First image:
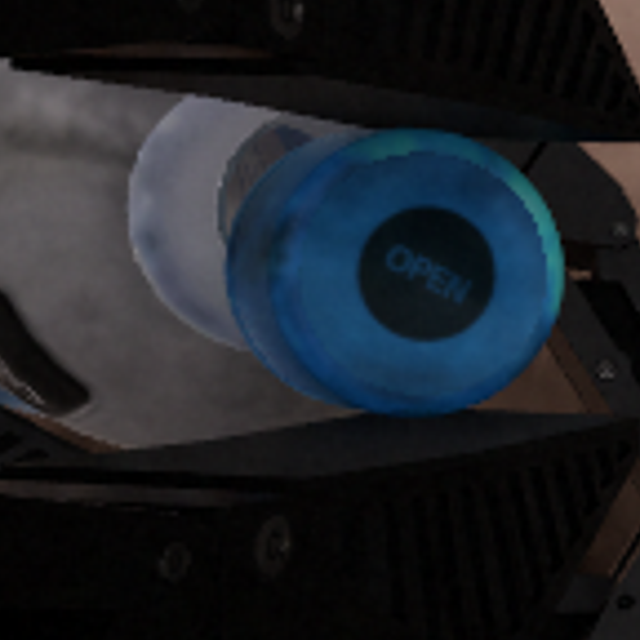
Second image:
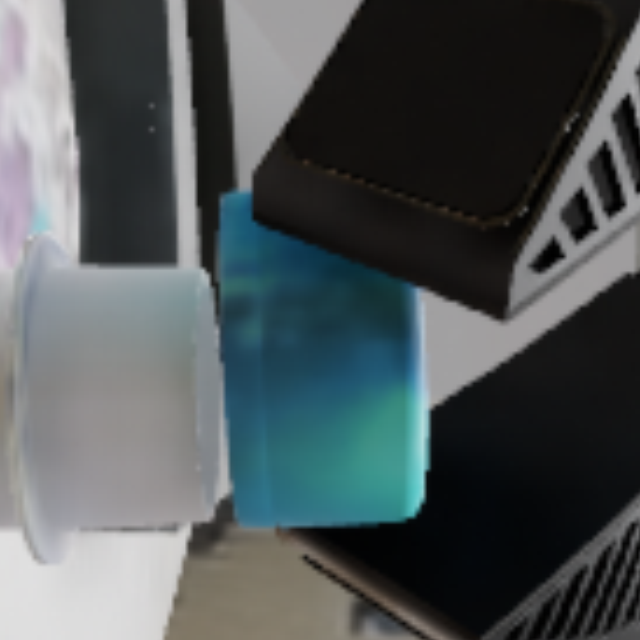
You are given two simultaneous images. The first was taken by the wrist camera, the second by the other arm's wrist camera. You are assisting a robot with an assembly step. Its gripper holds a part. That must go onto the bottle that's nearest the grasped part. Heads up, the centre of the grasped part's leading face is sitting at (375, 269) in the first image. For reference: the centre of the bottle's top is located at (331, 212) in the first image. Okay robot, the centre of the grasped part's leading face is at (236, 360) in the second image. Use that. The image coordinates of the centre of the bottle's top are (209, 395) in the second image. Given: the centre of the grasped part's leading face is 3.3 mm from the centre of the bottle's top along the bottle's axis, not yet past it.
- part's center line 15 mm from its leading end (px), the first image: (421, 273)
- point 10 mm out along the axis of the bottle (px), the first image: (361, 211)
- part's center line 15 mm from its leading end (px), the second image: (394, 353)
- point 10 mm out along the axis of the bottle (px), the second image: (309, 393)
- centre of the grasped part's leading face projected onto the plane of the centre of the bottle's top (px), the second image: (201, 361)
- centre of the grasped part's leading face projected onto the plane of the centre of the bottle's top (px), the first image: (365, 269)
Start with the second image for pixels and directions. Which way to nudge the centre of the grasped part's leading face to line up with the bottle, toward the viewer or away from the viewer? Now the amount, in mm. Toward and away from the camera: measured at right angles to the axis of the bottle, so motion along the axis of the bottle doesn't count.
away, 6.4 mm
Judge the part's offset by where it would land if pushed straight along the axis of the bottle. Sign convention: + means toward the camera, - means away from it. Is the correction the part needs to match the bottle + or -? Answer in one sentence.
The correction is -.
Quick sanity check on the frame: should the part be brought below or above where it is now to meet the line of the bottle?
Below
